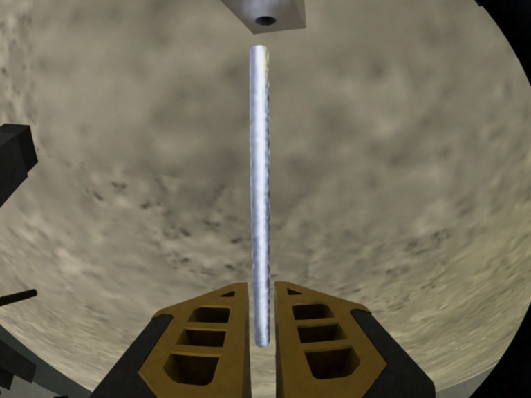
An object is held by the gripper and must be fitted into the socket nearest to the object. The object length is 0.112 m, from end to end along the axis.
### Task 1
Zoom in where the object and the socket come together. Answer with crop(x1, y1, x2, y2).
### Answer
crop(170, 0, 310, 140)
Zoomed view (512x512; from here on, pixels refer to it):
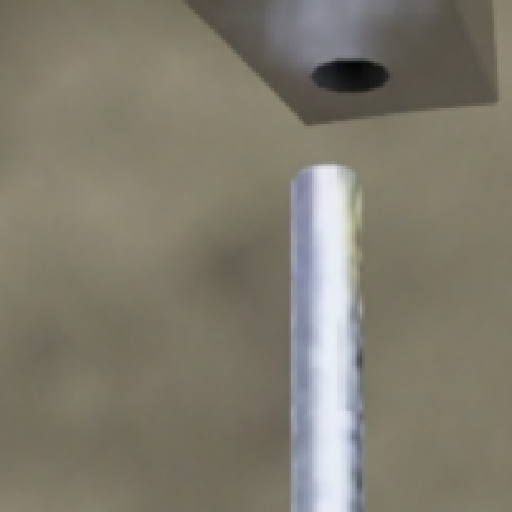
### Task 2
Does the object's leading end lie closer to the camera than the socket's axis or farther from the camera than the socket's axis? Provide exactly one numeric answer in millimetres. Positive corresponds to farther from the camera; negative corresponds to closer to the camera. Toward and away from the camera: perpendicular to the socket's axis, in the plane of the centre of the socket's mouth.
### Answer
3.9
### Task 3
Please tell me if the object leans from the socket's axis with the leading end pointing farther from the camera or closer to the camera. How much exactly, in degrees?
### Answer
1° closer
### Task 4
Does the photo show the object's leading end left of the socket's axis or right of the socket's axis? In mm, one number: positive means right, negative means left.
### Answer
-2.2
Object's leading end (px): [326, 175]
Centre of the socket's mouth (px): [350, 76]
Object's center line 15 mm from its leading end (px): [327, 331]
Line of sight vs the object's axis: 69°
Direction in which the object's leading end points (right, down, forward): [-0.01, -0.98, -0.20]
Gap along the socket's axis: 8.4 mm
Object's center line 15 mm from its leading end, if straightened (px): [327, 330]
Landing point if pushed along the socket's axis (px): [325, 95]
